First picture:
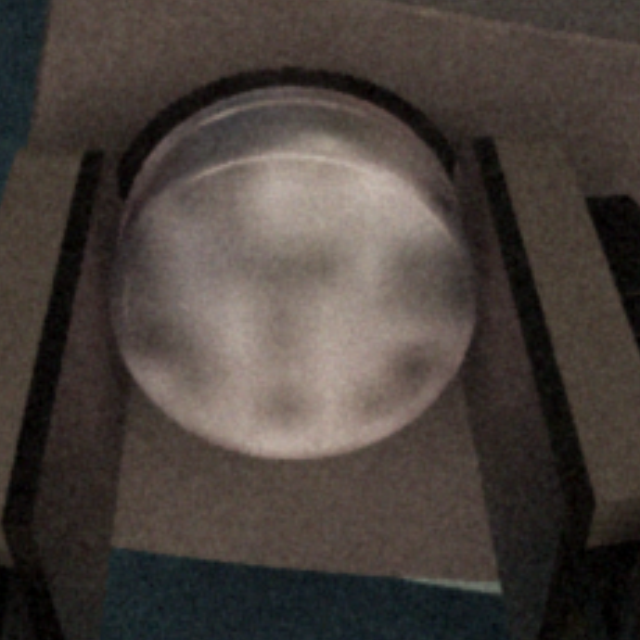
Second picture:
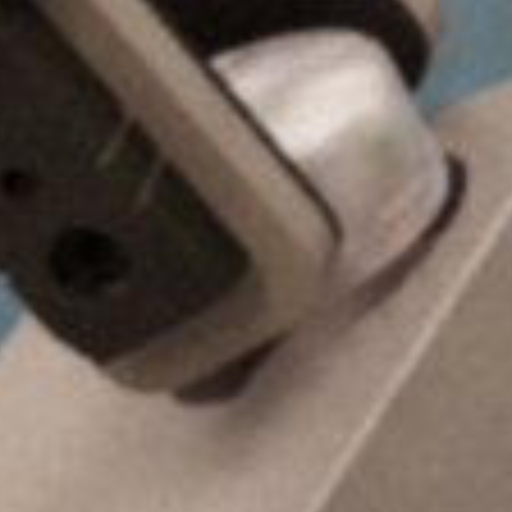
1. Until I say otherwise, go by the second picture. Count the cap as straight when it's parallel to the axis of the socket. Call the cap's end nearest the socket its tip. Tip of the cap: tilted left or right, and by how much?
Left by 12°

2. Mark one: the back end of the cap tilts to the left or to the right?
right

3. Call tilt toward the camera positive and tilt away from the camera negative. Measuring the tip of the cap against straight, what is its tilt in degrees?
-7°
